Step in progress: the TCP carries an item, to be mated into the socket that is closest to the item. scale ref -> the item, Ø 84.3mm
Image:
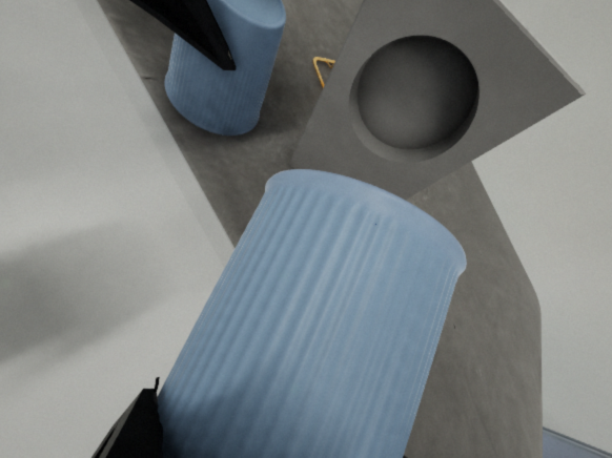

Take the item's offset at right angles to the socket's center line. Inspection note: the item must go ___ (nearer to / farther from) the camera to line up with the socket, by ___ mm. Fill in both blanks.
Nearer to, 6.3 mm
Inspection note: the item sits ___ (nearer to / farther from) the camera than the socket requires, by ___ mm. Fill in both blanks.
Farther from, 6.3 mm
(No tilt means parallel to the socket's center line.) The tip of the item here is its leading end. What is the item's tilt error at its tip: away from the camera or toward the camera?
The tip is off by 11° toward the camera.
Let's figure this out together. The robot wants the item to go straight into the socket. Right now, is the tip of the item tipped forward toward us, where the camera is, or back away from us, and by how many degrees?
Forward toward us, 11 degrees.
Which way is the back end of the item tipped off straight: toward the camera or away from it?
The back end is tipped away from the camera.
